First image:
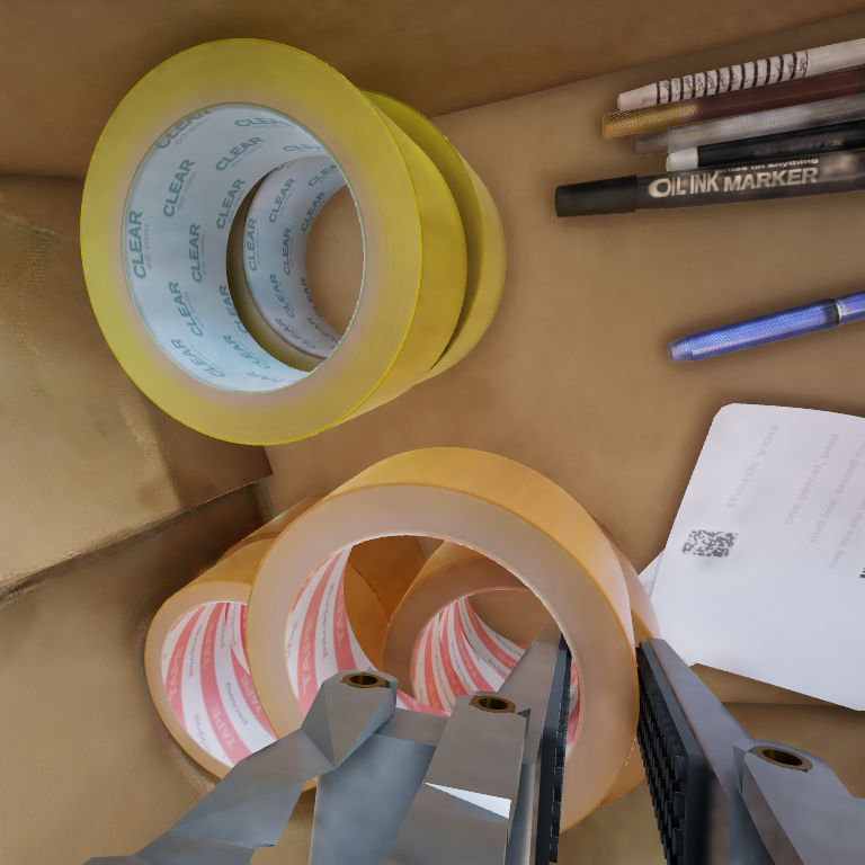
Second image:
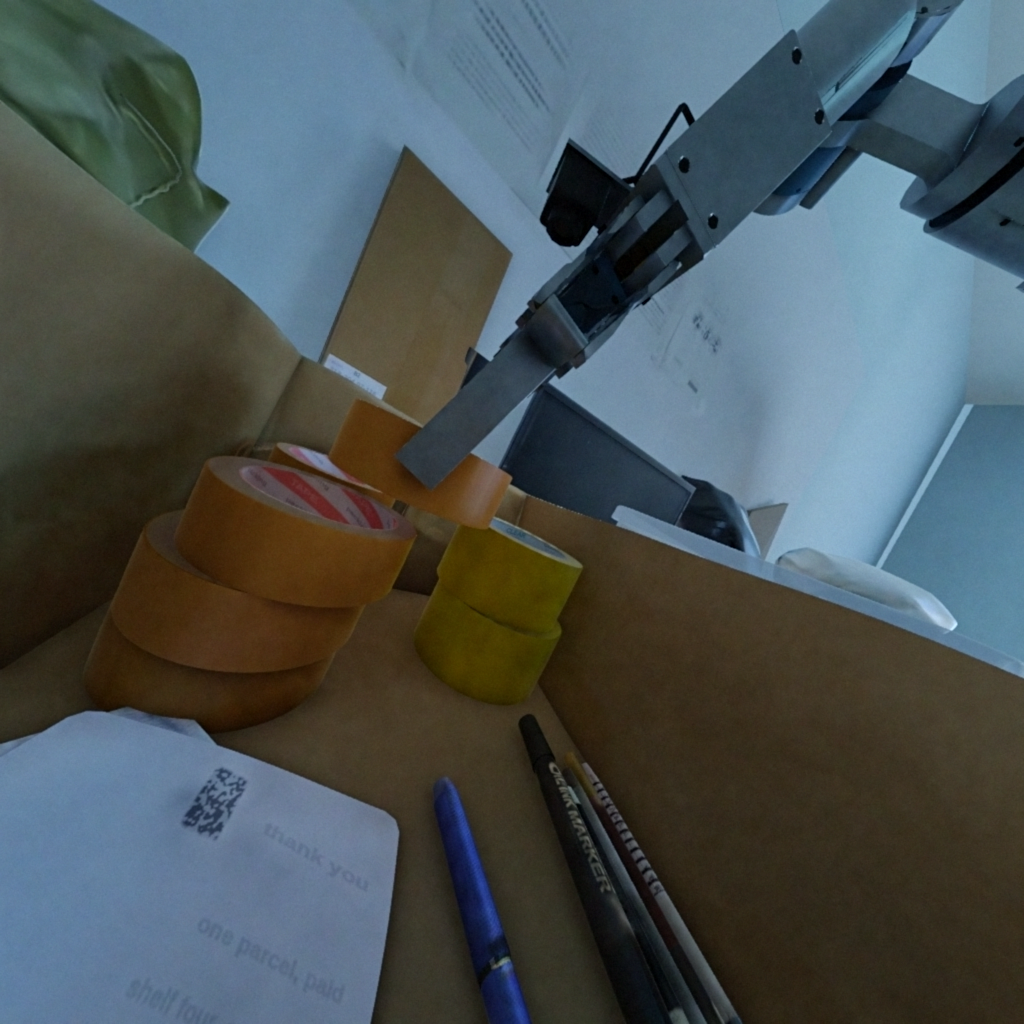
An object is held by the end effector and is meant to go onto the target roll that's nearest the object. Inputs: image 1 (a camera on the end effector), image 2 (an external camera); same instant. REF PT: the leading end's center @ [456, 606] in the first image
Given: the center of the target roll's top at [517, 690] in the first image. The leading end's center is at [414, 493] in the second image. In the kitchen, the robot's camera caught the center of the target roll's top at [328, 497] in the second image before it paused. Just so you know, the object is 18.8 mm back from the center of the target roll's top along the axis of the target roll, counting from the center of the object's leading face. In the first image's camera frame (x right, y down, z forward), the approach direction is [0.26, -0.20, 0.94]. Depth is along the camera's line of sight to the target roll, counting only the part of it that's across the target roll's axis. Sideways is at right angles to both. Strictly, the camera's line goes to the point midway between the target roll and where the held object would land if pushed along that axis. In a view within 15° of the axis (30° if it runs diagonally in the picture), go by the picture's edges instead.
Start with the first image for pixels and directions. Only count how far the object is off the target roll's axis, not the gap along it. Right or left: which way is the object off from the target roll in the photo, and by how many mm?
Left, 26 mm

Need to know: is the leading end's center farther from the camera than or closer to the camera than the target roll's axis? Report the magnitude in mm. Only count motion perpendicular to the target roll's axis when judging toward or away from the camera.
34 mm closer

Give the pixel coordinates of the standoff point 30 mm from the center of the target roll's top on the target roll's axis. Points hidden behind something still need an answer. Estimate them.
[504, 755]

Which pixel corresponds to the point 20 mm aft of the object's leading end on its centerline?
[439, 643]

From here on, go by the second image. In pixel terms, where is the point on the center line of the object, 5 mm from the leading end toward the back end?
[418, 486]

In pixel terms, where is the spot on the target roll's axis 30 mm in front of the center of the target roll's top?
[351, 447]

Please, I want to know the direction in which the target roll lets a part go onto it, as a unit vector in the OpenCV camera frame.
[-0.44, 0.90, 0.06]

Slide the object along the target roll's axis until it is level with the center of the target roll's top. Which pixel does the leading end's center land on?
[402, 520]

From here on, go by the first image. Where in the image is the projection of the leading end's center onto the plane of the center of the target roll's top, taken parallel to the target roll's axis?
[468, 579]
